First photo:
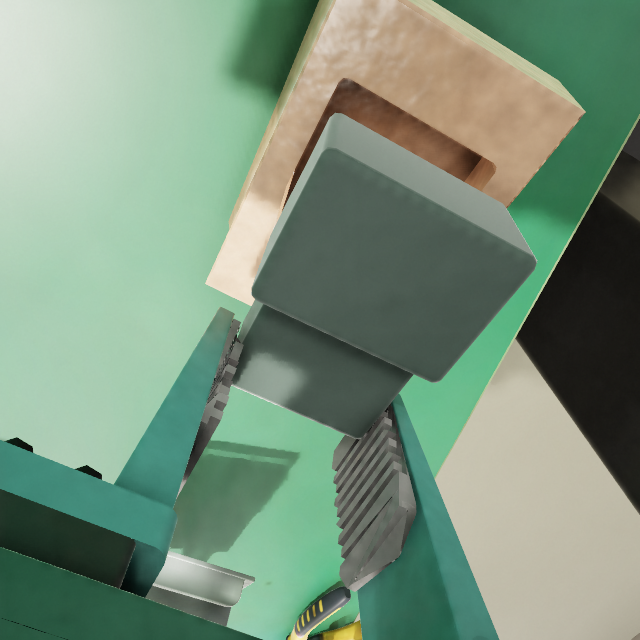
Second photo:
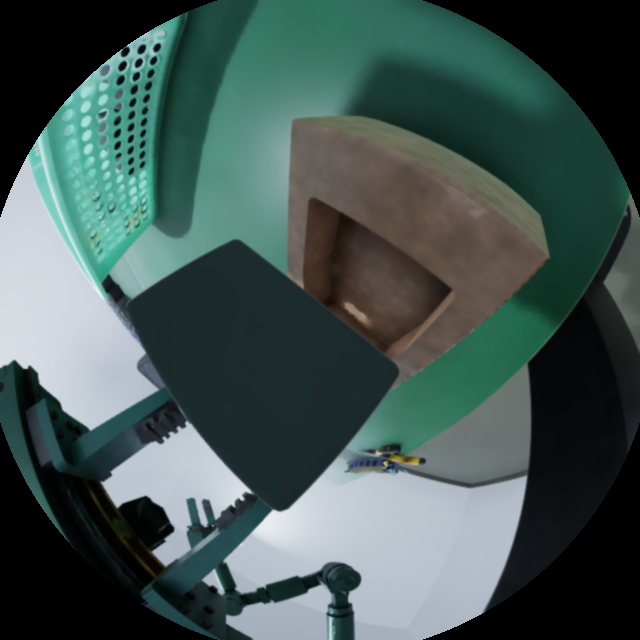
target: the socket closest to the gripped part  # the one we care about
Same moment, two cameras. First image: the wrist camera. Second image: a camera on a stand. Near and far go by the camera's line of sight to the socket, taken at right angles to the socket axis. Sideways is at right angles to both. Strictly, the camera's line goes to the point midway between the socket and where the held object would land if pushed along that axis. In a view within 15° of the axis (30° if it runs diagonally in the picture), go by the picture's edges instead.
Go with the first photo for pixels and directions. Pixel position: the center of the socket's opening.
[362, 218]

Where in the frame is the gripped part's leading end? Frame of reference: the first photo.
[357, 266]

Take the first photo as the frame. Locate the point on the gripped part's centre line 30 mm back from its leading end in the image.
[354, 332]

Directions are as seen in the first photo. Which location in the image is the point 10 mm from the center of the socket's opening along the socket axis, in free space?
[360, 234]

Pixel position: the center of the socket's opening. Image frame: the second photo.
[351, 306]

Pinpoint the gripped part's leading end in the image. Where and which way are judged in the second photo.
[294, 358]

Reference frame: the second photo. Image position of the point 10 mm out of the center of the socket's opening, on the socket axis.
[332, 323]

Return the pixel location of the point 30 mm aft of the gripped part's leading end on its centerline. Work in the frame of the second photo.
[216, 426]

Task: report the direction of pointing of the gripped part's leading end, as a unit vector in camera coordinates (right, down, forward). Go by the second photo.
[0.65, -0.55, 0.52]

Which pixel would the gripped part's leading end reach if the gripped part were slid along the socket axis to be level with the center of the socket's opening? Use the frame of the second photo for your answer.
[352, 306]

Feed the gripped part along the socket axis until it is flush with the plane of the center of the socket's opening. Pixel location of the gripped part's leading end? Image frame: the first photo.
[364, 217]

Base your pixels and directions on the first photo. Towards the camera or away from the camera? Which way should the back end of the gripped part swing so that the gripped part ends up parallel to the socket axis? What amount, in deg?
away, 5 degrees

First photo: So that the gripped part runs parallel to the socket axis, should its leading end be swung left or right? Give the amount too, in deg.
right, 3 degrees

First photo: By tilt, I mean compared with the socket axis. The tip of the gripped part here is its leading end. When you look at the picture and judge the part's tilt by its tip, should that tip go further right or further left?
The tip should go further right.

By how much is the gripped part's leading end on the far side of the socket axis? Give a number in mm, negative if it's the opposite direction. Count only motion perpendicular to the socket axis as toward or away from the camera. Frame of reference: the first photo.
-0.5
